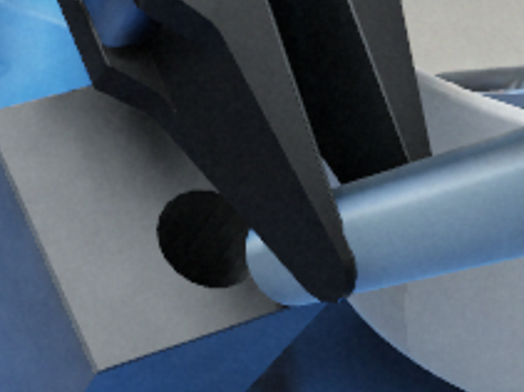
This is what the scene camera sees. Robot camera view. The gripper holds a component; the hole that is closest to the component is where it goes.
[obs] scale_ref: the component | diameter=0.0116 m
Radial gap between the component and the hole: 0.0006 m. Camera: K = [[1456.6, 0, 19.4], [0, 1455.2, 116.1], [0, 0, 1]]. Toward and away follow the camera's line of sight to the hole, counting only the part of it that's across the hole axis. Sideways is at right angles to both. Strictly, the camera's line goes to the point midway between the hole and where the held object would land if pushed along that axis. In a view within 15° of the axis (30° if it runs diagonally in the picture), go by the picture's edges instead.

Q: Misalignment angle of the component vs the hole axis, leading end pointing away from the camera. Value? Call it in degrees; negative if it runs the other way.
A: 5

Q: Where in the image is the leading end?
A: x=289, y=255

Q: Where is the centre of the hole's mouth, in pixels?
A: x=209, y=238

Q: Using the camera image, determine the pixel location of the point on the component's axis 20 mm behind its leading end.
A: x=396, y=226

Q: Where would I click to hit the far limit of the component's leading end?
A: x=316, y=221

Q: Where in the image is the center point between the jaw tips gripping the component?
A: x=398, y=297

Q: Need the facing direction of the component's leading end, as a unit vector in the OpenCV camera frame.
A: [-0.39, 0.23, 0.89]

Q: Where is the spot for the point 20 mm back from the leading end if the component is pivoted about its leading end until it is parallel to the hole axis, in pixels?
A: x=356, y=173

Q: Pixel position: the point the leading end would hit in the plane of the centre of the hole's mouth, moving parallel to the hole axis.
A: x=278, y=268

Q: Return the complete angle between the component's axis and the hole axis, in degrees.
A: 19
